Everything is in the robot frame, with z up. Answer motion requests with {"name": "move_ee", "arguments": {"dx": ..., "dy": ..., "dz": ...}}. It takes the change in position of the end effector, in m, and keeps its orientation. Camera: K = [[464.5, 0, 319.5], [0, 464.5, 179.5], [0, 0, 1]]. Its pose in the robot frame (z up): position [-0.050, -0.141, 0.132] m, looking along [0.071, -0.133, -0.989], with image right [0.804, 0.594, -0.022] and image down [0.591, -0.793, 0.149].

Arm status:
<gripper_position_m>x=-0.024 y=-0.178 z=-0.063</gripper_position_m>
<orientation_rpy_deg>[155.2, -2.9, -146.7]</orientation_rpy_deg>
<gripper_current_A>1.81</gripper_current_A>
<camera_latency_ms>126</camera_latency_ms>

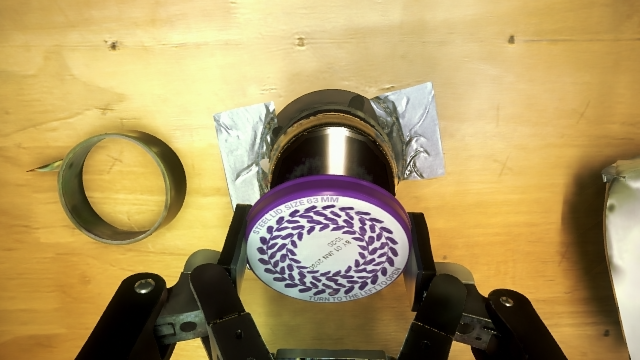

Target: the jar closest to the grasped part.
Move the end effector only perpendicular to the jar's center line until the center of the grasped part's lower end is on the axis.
{"name": "move_ee", "arguments": {"dx": -0.005, "dy": 0.011, "dz": 0.000}}
